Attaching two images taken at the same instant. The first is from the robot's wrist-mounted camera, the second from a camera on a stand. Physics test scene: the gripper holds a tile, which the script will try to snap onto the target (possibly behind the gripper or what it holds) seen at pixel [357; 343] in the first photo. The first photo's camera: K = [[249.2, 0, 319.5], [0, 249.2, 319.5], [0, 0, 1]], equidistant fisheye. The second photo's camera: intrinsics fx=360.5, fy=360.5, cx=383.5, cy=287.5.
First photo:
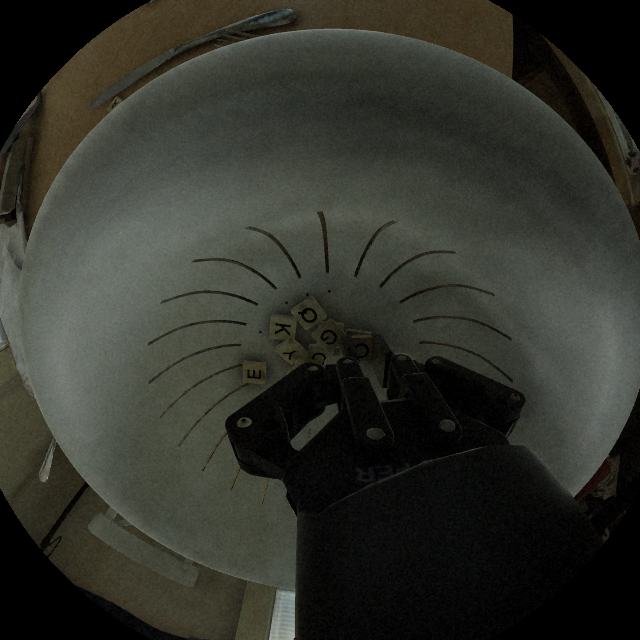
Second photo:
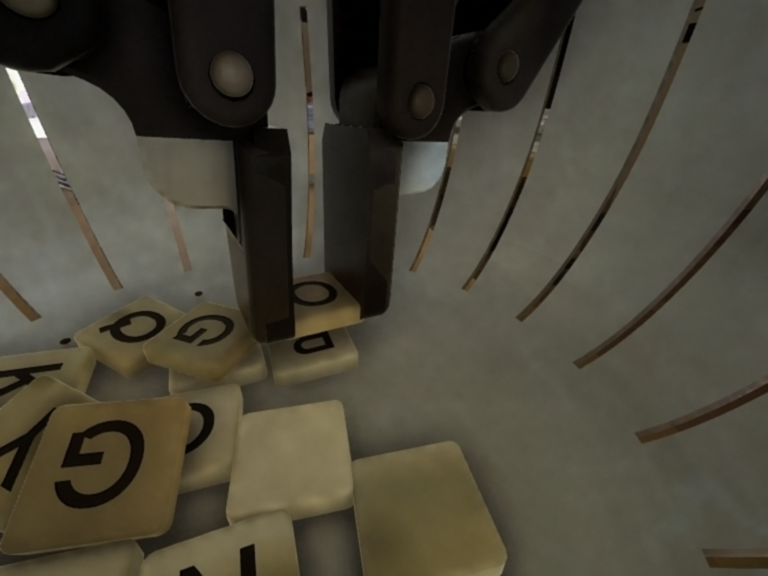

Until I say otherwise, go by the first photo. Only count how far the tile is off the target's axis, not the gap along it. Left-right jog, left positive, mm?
2 mm
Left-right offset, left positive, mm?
-2 mm
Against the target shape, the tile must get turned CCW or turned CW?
CW
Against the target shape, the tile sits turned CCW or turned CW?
CCW
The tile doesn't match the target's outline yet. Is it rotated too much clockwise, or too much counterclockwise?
It's rotated too much counterclockwise.
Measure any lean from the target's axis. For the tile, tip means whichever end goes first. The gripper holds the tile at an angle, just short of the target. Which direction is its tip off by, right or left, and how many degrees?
Left, 5 degrees
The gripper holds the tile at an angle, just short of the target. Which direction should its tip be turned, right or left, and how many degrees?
Right, 5 degrees
